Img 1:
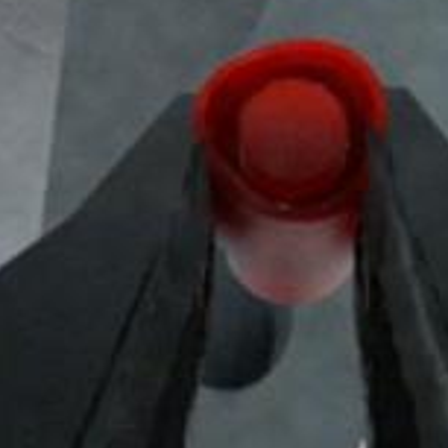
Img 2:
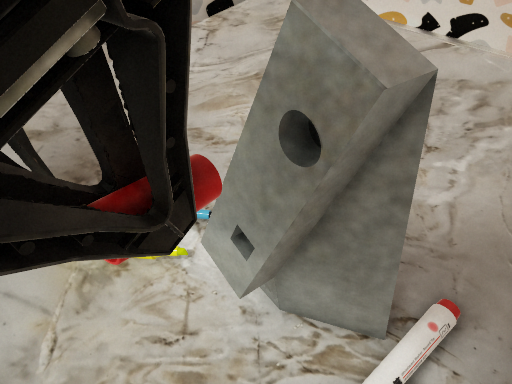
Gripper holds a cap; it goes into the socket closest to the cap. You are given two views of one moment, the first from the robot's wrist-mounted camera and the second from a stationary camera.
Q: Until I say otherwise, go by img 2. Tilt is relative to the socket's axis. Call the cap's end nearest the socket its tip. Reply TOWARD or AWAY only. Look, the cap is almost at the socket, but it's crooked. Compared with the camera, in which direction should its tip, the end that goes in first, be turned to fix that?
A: TOWARD

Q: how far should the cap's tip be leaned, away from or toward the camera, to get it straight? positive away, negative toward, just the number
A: -7.9°

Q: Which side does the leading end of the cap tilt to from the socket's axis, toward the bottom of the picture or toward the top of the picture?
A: Up

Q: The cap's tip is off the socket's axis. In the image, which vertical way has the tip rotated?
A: Up

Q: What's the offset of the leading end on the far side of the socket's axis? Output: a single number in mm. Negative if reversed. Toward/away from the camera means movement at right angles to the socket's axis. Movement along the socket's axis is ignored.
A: 3.5

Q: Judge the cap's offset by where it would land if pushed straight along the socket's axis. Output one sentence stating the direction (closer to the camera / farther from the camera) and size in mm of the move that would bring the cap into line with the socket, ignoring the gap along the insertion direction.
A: Move it 3.5 mm closer to the camera.

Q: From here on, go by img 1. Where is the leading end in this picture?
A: (291, 239)

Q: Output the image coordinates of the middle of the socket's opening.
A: (223, 316)

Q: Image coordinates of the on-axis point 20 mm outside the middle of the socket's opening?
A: (242, 286)

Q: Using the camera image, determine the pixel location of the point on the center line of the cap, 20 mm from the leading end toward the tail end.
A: (292, 186)

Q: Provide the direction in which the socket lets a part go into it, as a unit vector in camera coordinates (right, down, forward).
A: [-0.13, 0.30, 0.95]

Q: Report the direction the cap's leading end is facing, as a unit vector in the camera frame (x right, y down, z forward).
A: [0.05, 0.31, 0.95]

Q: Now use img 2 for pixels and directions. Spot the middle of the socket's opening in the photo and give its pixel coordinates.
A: (298, 139)

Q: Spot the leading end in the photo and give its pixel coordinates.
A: (204, 176)

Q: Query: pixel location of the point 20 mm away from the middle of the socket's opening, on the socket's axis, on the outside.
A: (255, 157)

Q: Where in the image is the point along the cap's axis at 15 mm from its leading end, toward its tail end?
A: (167, 198)

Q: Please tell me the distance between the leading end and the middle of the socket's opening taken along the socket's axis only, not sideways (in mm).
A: 38.2

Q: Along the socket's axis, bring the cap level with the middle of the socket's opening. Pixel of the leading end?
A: (291, 140)

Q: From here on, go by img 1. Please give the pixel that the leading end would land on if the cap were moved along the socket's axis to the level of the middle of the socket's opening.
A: (245, 306)

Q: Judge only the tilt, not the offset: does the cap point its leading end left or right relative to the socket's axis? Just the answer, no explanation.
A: Right

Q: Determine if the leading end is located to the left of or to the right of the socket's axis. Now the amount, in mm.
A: 3.2 mm right
